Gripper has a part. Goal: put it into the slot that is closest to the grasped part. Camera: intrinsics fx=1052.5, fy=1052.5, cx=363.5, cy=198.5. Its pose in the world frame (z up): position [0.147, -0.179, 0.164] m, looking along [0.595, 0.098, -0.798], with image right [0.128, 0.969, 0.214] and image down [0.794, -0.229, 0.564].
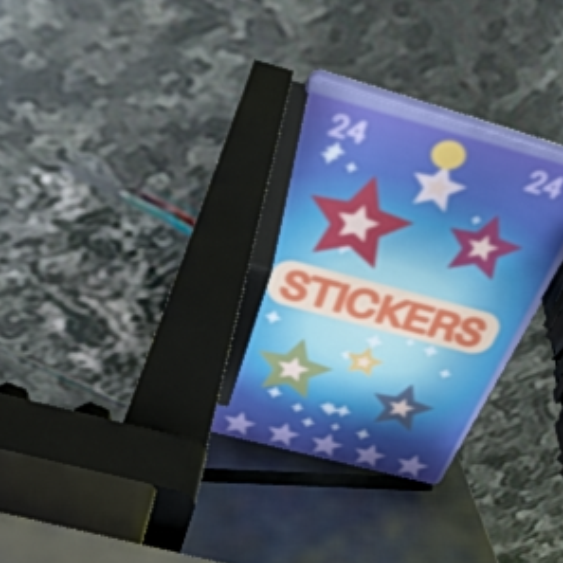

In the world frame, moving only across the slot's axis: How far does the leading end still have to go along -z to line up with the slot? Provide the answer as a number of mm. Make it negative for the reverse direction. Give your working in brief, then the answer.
Move right ≈ 0.4 mm, along [0.38, 0.81, 0.45]
Move farther from the camera ≈ -5.4 mm, along [0.19, 0.41, -0.89]
z: 0.4 × 0.45 + -5.4 × -0.89 = 5.0 mm
Answer: -5.0
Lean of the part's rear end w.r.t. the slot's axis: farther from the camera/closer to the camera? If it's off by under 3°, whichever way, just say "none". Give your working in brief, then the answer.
Leading end at [323, 455]
50 mm back along its center line: [397, 279]
If it were straight, that would be at [398, 263]
The difference has a component of 14.1 px closer to the camera
At about 3.04 px/mm, that's 14.1 / 3.04 = 4.6 mm
Its rear end leans asin(4.6 / 50) = 5° that way, so its leading end points farther from the camera
Answer: Closer
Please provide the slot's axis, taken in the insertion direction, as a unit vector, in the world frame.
[0.91, -0.42, 0.00]
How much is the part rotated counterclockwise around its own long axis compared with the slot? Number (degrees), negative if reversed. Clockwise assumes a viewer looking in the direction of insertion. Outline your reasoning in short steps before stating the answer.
Across its leading end, its midline runs from [211, 428] to [432, 482]
Matched to the slot, that would run from [209, 452] to [429, 458]
So it's rolled about 15° clockwise
Answer: -15
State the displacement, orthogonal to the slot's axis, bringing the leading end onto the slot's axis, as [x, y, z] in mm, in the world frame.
[-0.9, -1.8, 5.0]
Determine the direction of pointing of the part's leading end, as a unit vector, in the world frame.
[0.91, -0.39, -0.09]
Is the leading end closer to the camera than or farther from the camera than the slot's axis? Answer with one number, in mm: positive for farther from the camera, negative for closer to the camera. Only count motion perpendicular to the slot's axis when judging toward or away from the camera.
5.4
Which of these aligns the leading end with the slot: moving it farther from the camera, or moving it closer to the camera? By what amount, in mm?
Closer, 5.4 mm
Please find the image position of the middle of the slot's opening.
[316, 479]
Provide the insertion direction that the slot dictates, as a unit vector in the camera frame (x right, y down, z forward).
[-0.29, 0.82, 0.50]
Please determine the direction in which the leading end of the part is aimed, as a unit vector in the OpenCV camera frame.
[-0.28, 0.77, 0.58]
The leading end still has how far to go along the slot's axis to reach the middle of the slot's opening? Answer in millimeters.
1.6 mm
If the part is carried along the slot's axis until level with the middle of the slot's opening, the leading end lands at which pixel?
[321, 461]
